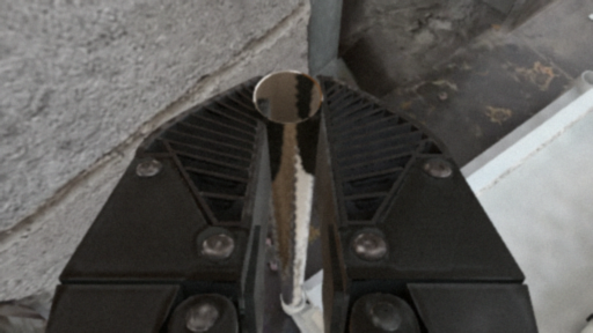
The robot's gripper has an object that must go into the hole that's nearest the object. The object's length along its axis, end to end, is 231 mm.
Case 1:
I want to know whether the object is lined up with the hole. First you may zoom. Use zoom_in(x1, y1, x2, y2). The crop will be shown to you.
zoom_in(230, 213, 350, 333)
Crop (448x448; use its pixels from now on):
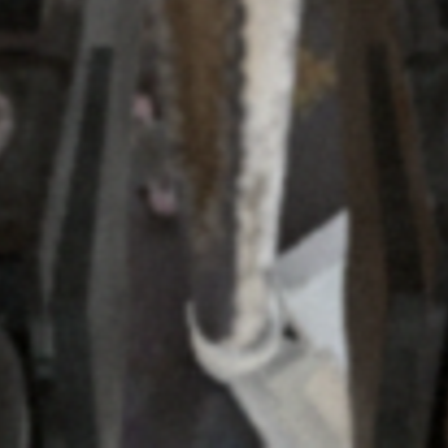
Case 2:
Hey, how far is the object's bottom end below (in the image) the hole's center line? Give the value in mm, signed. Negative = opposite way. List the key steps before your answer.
Leading end at (230, 309), hole at (238, 308)
Gap along the axis ≈ 2.3 mm
Pushed straight in, it lands at (230, 310)
Its miss has a component of 1.9 px toward the bottom of the picture
Scale that way ≈ 5.1 px/mm
Offset = 1.9 / 5.1 = 0.4 mm
Final answer: 0.4
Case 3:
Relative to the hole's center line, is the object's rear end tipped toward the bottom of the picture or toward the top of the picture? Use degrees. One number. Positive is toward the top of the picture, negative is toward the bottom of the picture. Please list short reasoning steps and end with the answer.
Leading end at (230, 309)
50 mm back along its center line: (229, 253)
If it were straight, that would be at (231, 270)
The difference has a component of 17.2 px toward the top of the picture
At about 6.0 px/mm, that's 17.2 / 6.0 = 2.9 mm
Its rear end leans asin(2.9 / 50) = 3° that way, so its leading end points toward the bottom of the picture
Final answer: 3
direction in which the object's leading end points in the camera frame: [-0.01, 0.49, 0.87]
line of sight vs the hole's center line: 7 degrees
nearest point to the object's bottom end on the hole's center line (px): (238, 307)
